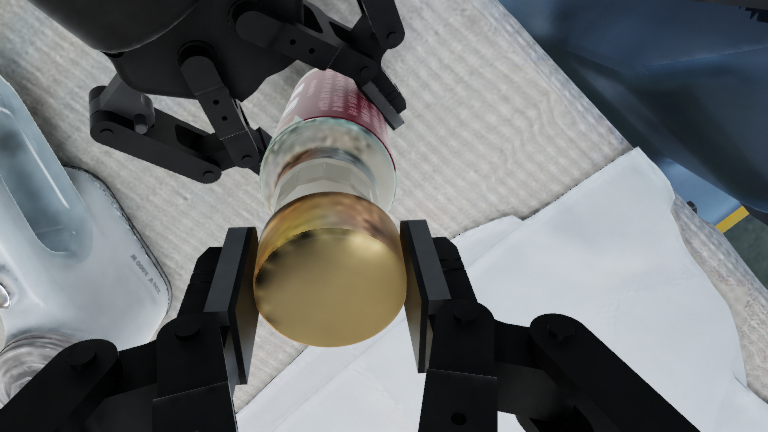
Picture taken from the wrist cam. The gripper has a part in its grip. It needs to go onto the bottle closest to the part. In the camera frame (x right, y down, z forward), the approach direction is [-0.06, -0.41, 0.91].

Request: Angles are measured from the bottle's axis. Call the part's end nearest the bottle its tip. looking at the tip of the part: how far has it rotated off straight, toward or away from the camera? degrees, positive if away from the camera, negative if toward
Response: -8°

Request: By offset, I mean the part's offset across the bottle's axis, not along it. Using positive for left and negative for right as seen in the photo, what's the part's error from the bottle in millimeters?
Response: -3 mm

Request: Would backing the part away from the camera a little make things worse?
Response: No

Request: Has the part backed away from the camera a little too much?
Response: No

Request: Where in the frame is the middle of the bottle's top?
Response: (324, 225)

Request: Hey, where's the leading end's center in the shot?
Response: (330, 252)

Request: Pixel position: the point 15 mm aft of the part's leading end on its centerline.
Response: (331, 285)

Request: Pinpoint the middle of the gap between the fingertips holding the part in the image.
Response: (330, 262)

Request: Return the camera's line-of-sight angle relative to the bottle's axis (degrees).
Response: 25 degrees

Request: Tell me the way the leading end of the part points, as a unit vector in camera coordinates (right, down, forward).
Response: [-0.08, -0.53, 0.84]

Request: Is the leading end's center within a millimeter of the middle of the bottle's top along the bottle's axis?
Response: no

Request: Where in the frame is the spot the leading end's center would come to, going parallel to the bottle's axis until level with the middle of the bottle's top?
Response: (332, 214)

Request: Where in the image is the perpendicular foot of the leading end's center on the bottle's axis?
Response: (321, 263)
